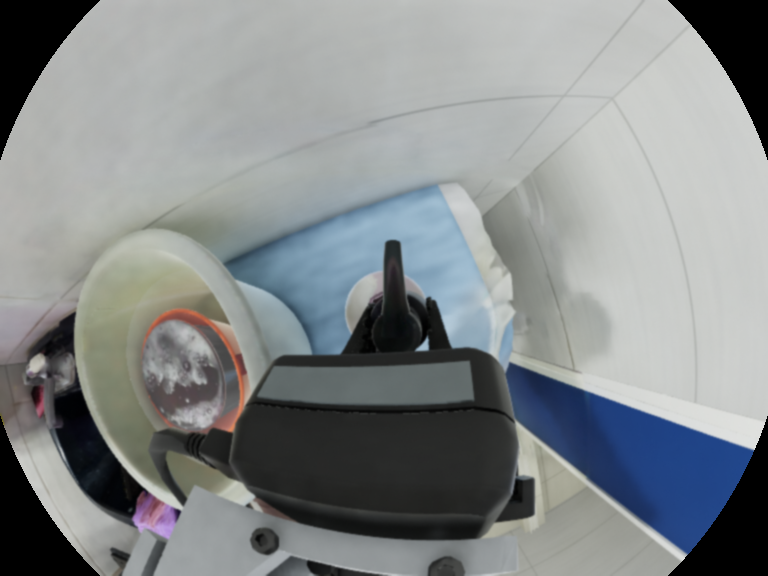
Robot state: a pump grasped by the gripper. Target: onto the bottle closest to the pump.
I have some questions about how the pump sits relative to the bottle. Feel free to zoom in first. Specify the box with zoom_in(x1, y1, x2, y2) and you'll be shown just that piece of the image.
zoom_in(340, 260, 470, 390)
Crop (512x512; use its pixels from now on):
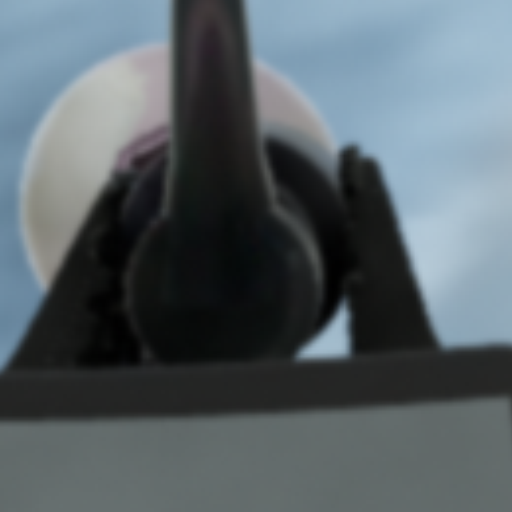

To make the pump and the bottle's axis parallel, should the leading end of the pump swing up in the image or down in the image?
Down

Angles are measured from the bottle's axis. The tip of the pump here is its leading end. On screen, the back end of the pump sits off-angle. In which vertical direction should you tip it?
Up

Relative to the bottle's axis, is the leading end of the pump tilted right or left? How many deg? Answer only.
Right, 12.3°

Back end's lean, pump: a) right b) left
b

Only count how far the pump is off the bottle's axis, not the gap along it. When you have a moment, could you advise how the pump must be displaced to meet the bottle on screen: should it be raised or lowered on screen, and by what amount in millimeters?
Raised, 3.4 mm

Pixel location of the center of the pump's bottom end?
[253, 230]

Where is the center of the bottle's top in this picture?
[188, 205]

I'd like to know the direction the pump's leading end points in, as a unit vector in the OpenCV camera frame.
[0.20, -0.04, 0.98]

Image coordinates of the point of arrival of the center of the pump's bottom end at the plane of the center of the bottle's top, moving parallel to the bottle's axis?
[249, 228]

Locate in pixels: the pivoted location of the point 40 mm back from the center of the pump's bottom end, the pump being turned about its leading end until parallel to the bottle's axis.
[285, 248]

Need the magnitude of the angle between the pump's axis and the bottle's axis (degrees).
13.8°
